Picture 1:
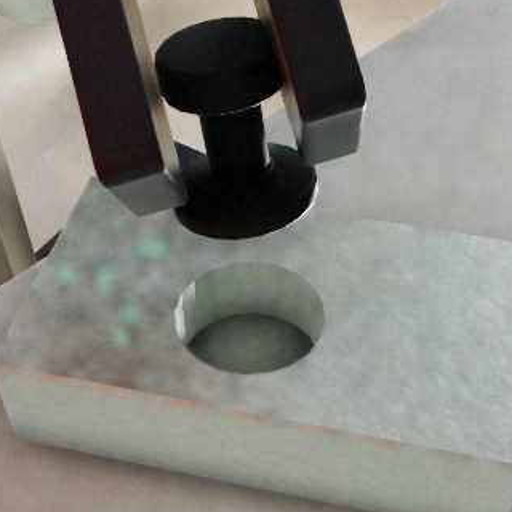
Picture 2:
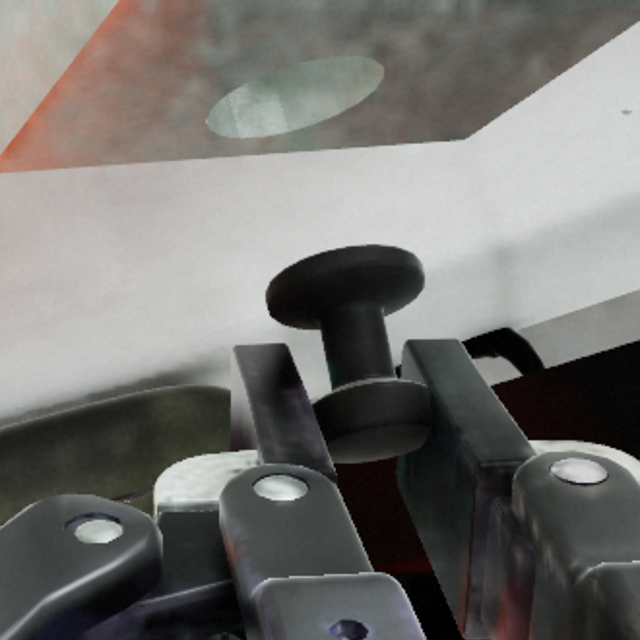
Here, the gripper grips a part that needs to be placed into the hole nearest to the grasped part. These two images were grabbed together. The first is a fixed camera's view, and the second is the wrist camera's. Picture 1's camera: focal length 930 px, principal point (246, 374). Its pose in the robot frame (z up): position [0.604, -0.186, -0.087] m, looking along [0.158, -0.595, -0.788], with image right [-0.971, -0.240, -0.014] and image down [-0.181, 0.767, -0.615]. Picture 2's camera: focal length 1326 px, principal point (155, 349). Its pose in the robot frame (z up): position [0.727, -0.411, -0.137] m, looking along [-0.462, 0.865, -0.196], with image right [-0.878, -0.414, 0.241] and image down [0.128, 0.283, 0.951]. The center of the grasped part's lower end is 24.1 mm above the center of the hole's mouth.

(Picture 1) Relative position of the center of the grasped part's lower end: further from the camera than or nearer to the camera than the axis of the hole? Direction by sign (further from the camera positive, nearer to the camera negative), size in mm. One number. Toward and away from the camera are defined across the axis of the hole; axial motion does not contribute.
-0.5

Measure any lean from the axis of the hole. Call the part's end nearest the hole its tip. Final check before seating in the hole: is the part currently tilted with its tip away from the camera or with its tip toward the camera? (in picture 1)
It is tilted with its tip 8° toward the camera.

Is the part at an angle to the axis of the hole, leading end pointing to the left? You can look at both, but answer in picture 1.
No

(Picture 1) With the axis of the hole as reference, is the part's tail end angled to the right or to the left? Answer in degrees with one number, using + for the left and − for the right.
+8

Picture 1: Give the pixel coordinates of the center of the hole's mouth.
(249, 315)

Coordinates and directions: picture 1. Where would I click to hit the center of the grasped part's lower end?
(245, 199)

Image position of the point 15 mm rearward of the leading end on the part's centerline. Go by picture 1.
(227, 97)

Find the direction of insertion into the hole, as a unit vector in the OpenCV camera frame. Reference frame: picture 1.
[0.01, 0.62, 0.79]

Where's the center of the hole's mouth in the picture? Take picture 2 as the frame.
(295, 99)

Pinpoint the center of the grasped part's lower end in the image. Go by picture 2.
(342, 277)

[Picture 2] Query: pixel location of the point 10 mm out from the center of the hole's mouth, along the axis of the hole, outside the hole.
(315, 171)

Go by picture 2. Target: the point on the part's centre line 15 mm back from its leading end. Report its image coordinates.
(365, 389)

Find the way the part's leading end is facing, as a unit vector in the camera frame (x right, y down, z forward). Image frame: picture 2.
[-0.13, -0.92, 0.36]

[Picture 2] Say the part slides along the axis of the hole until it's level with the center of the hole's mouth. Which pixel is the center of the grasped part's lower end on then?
(292, 101)

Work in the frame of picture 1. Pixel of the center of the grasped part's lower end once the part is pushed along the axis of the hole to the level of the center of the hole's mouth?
(247, 317)

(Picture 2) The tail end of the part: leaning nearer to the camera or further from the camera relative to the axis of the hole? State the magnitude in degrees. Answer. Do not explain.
11 deg nearer

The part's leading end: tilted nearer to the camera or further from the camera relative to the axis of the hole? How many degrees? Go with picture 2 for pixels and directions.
11 deg further
